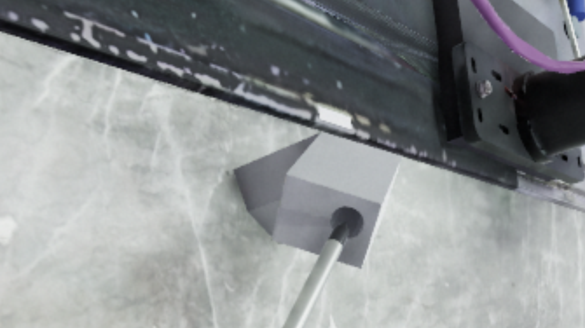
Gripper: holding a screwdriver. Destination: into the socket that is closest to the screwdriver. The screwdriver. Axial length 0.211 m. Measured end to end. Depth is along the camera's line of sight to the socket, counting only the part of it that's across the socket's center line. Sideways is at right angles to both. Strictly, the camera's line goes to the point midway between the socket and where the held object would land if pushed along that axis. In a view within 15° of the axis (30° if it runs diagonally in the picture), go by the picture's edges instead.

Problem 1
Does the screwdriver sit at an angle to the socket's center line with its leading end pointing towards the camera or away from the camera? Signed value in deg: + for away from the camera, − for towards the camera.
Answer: -15
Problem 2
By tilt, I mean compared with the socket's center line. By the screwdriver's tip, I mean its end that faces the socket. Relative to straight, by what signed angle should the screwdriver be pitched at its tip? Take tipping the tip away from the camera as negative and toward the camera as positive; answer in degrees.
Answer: -15°
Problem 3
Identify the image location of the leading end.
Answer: (345, 222)
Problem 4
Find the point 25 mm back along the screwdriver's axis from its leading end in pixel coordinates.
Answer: (323, 266)
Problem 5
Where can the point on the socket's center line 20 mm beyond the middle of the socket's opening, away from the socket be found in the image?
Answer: (335, 244)
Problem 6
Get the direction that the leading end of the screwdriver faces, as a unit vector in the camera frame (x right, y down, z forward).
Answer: [0.33, -0.65, 0.68]
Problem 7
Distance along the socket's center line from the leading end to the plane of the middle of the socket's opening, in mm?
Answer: 0.8 mm
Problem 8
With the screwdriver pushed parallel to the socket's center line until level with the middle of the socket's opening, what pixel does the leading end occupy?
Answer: (345, 221)
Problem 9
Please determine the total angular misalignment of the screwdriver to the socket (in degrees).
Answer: 15°
